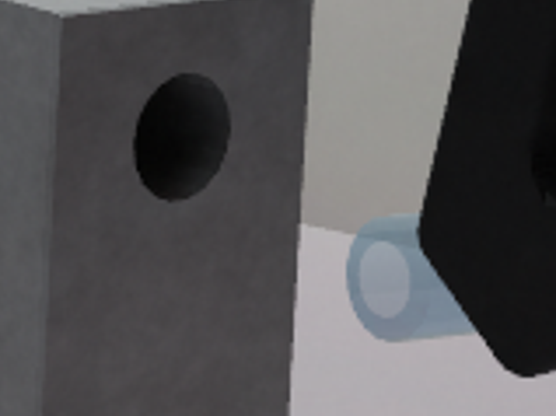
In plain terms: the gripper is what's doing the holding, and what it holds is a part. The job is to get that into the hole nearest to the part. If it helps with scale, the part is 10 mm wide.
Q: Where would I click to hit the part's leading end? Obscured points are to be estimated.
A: (384, 279)
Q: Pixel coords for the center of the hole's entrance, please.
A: (182, 137)
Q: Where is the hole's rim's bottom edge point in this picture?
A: (164, 200)
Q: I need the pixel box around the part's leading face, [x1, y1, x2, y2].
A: [341, 217, 426, 342]
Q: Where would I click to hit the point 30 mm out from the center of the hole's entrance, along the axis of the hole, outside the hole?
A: (445, 211)
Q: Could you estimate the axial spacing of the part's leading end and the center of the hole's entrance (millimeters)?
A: 23.9 mm
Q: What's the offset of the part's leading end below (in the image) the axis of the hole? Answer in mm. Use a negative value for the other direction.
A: +6.4
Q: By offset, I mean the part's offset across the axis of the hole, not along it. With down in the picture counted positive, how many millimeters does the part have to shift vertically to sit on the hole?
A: -6.4 mm
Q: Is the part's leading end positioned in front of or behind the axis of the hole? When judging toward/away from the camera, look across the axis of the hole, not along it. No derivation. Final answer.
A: behind
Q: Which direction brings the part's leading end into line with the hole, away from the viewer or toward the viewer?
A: toward
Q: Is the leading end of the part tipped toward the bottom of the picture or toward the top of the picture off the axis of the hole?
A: down
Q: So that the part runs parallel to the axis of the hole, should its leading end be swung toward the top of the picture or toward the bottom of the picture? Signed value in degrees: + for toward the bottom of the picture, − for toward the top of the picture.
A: -17
